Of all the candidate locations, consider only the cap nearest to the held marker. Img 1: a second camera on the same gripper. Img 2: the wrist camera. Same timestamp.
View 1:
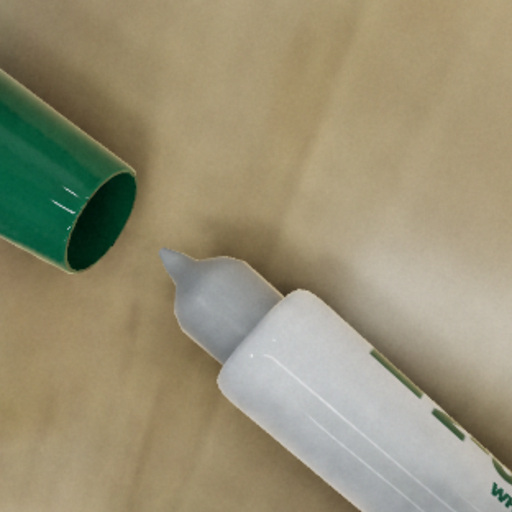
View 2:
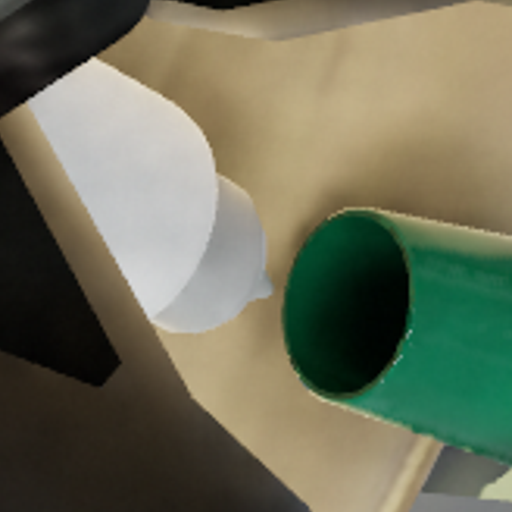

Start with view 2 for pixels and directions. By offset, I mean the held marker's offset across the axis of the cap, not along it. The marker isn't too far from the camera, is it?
Yes, it is.
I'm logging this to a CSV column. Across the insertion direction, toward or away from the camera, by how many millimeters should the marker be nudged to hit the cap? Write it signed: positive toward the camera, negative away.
1
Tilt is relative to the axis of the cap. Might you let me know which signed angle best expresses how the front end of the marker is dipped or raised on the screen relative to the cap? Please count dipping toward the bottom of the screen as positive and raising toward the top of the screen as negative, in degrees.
+8.2°
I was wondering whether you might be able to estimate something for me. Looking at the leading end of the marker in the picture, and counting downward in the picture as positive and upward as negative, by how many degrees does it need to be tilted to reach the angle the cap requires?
-8.2°
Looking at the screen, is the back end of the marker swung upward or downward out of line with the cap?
upward
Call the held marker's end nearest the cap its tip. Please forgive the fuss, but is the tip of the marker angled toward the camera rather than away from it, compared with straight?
No
